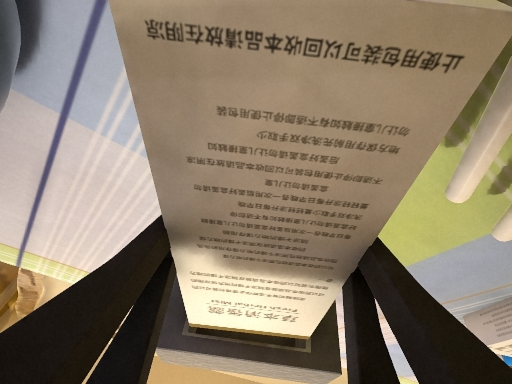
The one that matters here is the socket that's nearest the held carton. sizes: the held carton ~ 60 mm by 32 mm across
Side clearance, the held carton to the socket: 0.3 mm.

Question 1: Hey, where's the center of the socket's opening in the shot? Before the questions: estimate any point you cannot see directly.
(250, 308)

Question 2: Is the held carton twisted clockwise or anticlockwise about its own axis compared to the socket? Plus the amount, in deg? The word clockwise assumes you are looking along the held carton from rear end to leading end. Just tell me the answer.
1.4 deg anticlockwise

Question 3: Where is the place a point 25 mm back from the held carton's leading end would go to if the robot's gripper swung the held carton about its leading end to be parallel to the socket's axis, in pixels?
(255, 281)

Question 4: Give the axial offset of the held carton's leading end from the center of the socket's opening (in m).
0.0045

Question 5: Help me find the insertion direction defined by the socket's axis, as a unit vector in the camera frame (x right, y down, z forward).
[-0.08, 0.67, 0.74]

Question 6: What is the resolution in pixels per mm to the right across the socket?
1.8

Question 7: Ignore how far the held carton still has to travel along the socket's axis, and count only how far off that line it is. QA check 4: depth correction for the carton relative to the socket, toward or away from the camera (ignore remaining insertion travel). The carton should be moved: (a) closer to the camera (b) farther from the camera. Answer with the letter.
a

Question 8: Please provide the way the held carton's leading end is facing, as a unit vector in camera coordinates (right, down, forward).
[-0.08, 0.70, 0.71]

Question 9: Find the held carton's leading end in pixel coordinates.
(251, 301)

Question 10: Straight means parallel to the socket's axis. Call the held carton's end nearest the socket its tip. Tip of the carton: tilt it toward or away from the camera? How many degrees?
Away, 2.0°

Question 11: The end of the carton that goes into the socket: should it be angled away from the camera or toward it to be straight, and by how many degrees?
Away from the camera, 2.0°

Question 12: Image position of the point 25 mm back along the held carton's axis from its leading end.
(255, 280)

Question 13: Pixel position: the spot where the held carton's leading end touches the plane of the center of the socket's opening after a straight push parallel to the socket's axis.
(251, 305)
